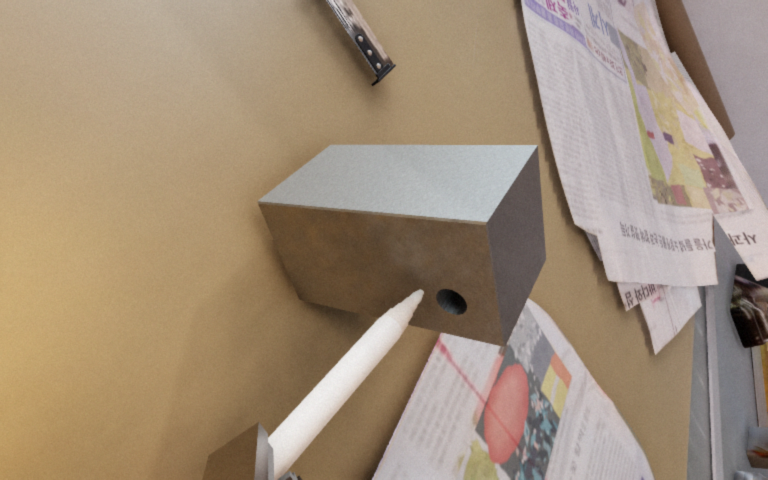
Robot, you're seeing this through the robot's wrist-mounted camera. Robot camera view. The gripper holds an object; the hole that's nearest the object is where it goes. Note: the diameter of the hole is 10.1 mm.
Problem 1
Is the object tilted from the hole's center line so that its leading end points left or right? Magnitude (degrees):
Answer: right, 5 deg
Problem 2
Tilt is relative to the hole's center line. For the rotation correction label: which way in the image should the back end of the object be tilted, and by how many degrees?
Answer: Right, 5°
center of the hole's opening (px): (451, 302)
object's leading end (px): (422, 290)
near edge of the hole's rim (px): (457, 293)
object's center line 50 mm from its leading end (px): (313, 413)
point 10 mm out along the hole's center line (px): (437, 324)
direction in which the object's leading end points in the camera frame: [0.57, -0.52, 0.63]
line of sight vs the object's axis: 52 deg
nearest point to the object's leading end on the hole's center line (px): (448, 306)
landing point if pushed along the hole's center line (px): (425, 286)
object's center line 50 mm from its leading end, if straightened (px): (328, 423)
